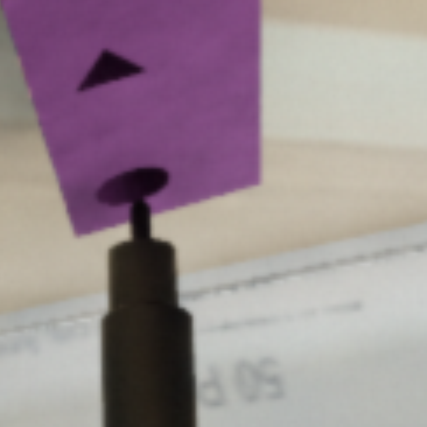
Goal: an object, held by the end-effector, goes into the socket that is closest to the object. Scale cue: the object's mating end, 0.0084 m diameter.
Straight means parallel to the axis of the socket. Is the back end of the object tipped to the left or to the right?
left

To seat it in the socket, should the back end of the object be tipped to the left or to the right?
right

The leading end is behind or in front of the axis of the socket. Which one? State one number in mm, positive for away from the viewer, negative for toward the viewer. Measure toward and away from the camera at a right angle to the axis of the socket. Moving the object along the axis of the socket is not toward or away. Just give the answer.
-2.0

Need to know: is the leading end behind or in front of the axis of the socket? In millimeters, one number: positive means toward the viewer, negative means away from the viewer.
2.0

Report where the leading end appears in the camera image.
(139, 200)

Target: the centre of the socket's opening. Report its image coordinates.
(132, 186)

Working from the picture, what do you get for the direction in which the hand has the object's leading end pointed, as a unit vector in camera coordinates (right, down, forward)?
[0.00, -0.97, 0.25]

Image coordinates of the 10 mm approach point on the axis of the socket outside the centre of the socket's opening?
(152, 258)

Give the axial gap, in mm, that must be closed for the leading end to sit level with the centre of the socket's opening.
2.9 mm

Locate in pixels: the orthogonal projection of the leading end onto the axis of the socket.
(138, 207)

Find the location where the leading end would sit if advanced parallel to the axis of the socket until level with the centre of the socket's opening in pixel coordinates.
(133, 179)
